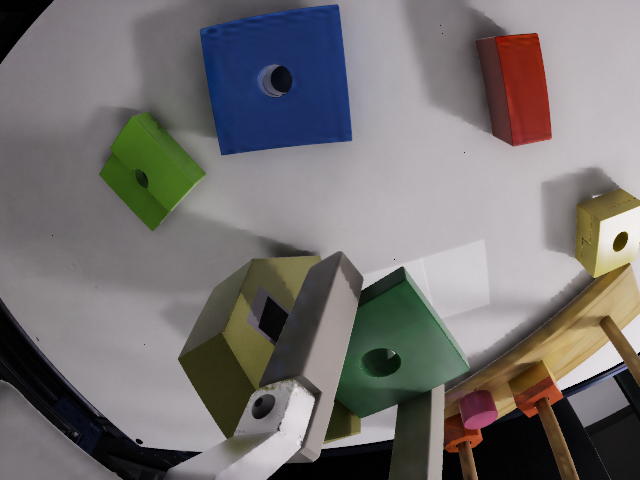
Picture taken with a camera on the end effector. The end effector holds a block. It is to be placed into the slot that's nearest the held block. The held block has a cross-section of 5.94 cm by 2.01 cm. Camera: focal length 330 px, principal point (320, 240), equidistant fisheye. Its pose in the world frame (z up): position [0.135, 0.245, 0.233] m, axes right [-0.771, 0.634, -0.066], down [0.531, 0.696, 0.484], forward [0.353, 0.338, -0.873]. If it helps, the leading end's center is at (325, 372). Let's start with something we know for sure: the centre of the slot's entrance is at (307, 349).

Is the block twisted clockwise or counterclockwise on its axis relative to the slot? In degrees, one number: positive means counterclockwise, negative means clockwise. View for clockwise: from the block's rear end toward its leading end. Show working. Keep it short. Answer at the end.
Across its leading end, its midline runs from (284, 333) to (360, 404)
Matched to the slot, that would run from (283, 337) to (360, 400)
So it's rolled about 5° clockwise
Answer: -5

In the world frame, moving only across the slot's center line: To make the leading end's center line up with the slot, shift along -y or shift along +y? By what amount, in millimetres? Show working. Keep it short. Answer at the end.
Move toward the bottom of the picture ≈ -14.0 mm, along [0.00, 0.75, 0.66]
Move to the far side ≈ -2.1 mm, along [0.00, 0.66, -0.75]
y: -14.0 × 0.75 + -2.1 × 0.66 = -11.9 mm
Answer: 11.9 mm -y

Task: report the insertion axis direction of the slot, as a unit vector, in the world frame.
[1.00, 0.00, 0.00]

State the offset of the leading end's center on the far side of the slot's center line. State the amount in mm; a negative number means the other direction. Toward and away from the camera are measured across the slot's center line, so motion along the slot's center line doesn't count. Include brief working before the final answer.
Leading end at (325, 372), slot at (307, 349)
Gap along the axis ≈ 1.9 mm
Pushed straight in, it lands at (322, 374)
Its miss has a component of 2.3 px to the far side
Scale that way ≈ 1.11 px/mm
Offset = 2.3 / 1.11 = 2.1 mm
Answer: 2.1

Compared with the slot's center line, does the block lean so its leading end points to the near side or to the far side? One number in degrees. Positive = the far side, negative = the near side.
-1

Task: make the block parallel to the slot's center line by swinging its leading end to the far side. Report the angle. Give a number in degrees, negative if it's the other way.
1

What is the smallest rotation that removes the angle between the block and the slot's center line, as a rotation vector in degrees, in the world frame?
[0, 1, 1]

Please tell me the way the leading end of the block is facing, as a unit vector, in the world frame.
[1.00, -0.01, 0.02]

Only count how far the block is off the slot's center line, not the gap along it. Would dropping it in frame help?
No

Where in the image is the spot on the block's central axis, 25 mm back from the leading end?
(369, 352)

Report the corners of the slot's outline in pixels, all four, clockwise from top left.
(267, 295), (346, 365), (345, 396), (258, 327)

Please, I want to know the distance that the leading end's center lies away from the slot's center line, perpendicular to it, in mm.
14.2
